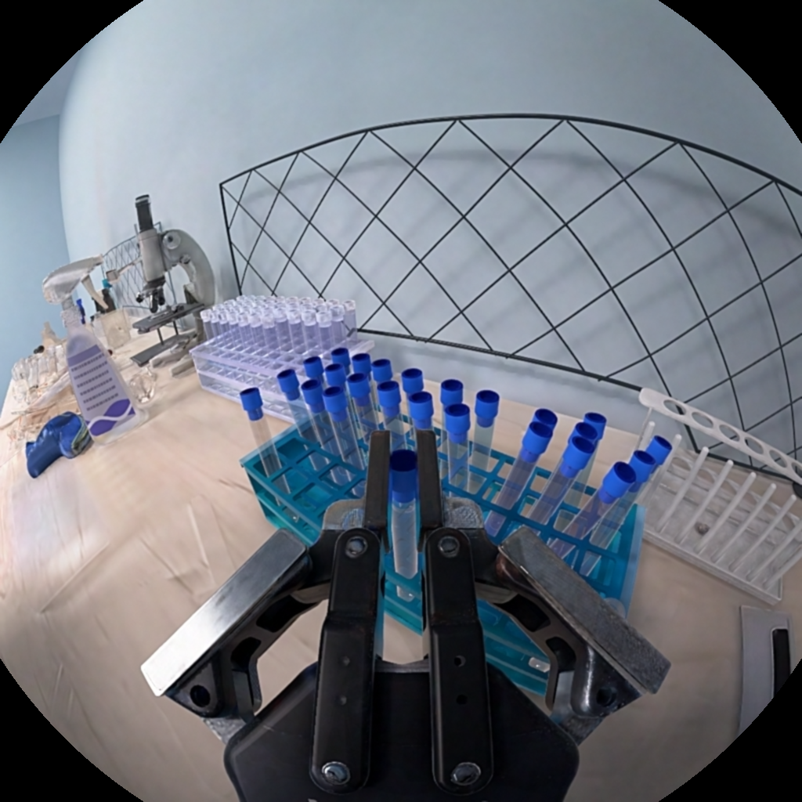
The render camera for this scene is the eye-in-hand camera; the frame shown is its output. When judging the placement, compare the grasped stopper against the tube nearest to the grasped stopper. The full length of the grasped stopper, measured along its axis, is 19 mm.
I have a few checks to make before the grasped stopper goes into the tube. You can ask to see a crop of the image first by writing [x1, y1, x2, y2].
[360, 440, 460, 540]
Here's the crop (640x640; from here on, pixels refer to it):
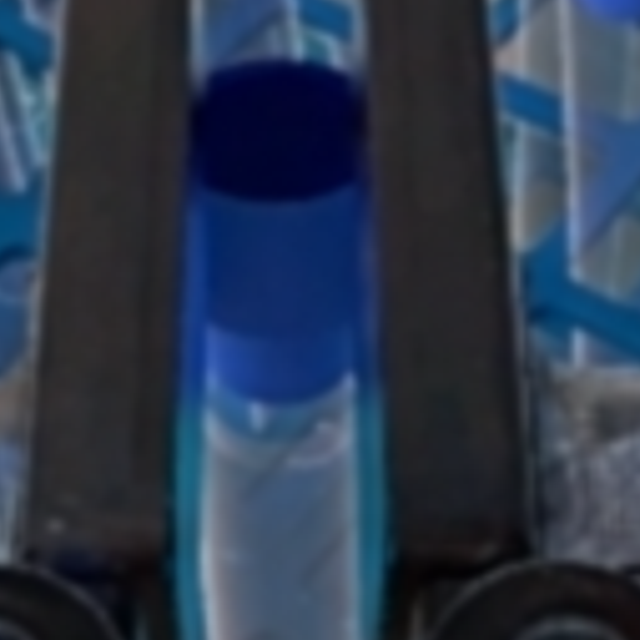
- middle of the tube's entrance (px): [280, 383]
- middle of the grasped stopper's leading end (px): [281, 356]
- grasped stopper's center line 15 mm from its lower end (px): [277, 176]
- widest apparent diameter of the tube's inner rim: 157 px
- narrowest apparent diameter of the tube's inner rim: 117 px
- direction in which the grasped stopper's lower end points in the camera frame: [0.02, 0.87, 0.49]
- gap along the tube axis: 2.7 mm
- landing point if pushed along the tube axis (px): [282, 383]
